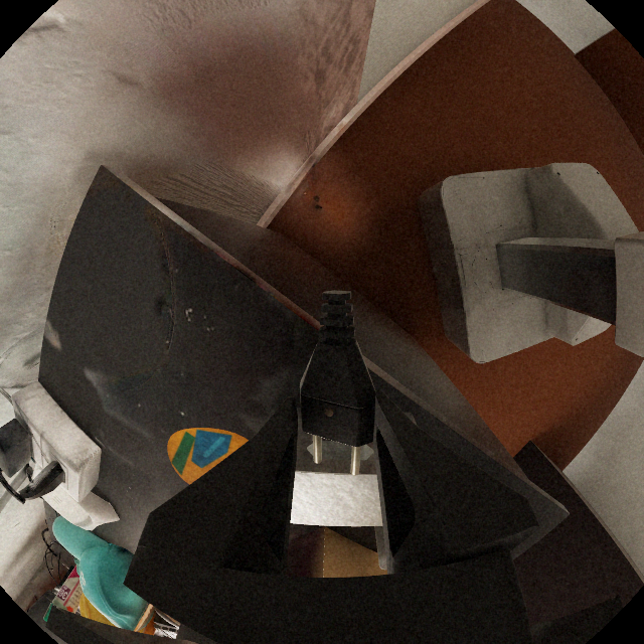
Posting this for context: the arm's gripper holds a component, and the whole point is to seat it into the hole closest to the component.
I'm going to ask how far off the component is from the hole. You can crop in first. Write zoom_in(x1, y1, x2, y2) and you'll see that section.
zoom_in(200, 250, 520, 570)
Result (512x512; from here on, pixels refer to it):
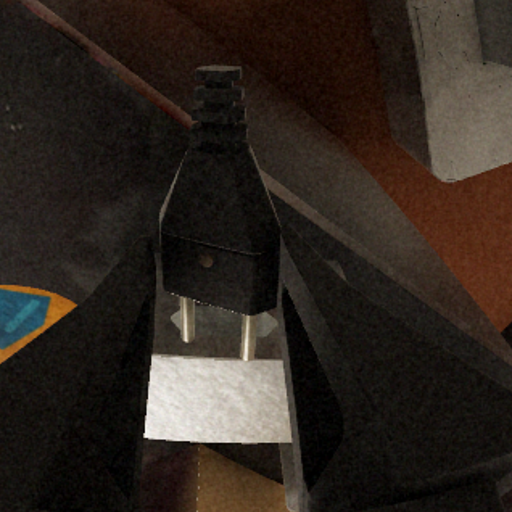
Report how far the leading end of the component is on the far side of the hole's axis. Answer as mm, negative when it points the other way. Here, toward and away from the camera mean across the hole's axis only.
-18.2
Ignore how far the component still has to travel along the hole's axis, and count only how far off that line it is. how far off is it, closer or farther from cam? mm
closer, 18.2 mm
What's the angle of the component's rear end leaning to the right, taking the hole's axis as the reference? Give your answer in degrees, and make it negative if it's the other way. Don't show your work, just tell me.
-3.9
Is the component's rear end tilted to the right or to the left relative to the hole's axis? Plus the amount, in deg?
3.9° left
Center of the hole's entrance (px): [224, 321]
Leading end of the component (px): [216, 350]
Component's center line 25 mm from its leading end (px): [218, 280]
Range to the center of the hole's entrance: 15.4 cm
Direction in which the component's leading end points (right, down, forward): [0.01, 0.97, 0.22]
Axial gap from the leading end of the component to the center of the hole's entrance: 3.4 mm
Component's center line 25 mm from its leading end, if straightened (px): [224, 282]
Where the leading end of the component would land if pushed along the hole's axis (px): [216, 358]
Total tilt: 4.0°
